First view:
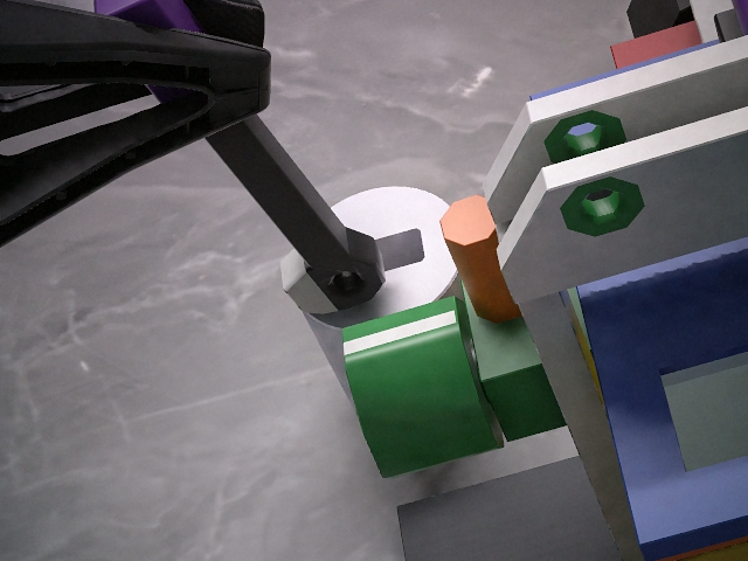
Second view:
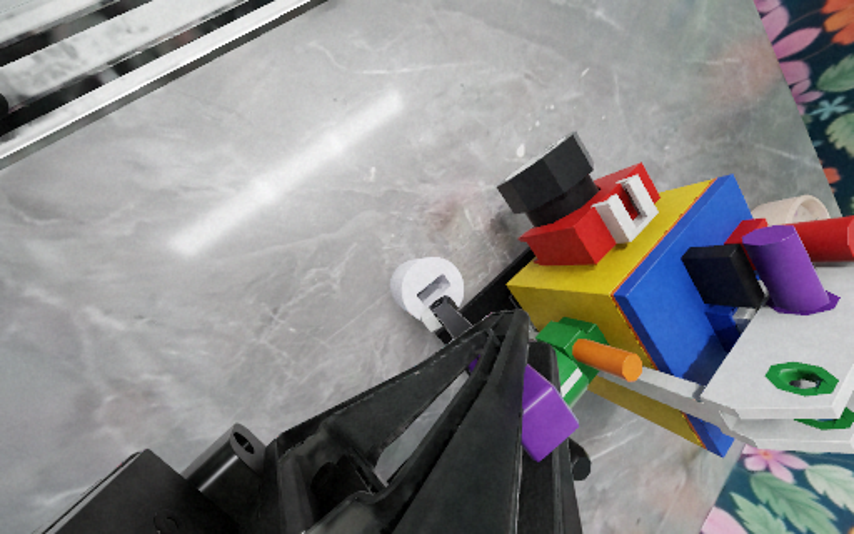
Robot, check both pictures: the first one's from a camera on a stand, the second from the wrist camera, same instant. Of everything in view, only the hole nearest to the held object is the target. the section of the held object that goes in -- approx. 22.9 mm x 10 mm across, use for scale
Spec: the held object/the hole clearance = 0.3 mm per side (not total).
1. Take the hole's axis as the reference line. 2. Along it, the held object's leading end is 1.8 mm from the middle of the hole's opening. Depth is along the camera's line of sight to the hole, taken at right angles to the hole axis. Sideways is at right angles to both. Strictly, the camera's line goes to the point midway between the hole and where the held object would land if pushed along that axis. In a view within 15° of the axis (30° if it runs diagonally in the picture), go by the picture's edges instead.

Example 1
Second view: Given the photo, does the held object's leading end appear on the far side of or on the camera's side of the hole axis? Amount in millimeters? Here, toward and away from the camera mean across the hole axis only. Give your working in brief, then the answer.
The second view: leading end at [436, 308], hole at [434, 289]
The first view: leading end at [352, 292], hole at [376, 256]
Let g be the gap along the axis, d the offset away from the second view's camera, and s the offset downward in the second view
s ≈ 11.1 mm
In the second view it looks 4.5 mm out along the axis: 0.33 g + 0.94 d - 0.1 s = 4.5
In the first view it looks -5.4 mm out along the axis: 0.66 g - 0.71 d - 0.25 s = -5.4
Solving: g = 1.8 mm, d = 5.3 mm
Answer: 5.3 mm to the far side

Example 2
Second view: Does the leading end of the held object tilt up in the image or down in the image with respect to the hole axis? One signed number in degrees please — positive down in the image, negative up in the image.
-8

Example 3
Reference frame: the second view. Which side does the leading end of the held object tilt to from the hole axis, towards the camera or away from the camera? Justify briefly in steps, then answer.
Leading end at [436, 308]
50 mm back along its center line: [458, 334]
If it were straight, that would be at [471, 324]
The difference has a component of 8.5 px towards the camera
At about 1.92 px/mm, that's 8.5 / 1.92 = 4.4 mm
Its rear end leans asin(4.4 / 50) = 5° that way, so its leading end points away from the camera
Answer: away

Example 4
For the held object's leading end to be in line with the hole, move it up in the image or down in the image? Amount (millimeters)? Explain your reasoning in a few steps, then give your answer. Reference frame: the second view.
Leading end at [436, 308], hole at [434, 289]
Gap along the axis ≈ 1.8 mm
Pushed straight in, it lands at [435, 308]
Its miss has a component of 16.7 px down in the image
Scale that way ≈ 1.5 px/mm
Offset = 16.7 / 1.5 = 11.1 mm
Answer: 11.1 mm up
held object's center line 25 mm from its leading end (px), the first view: [305, 233]
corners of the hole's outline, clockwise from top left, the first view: [327, 252], [419, 227], [425, 260], [332, 286]
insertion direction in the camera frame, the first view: [0.28, 0.59, 0.76]
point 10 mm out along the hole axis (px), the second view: [439, 291]
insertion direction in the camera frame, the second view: [-0.29, 0.01, 0.96]
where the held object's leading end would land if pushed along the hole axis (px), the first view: [355, 296]

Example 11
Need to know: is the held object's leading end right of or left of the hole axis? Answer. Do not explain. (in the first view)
left

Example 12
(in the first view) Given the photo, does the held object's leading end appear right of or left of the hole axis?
left

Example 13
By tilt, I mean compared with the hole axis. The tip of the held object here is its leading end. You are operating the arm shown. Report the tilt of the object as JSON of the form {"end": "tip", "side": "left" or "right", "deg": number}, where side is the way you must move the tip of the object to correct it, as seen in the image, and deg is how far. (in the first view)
{"end": "tip", "side": "left", "deg": 9}

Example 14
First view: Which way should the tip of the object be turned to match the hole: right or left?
Left
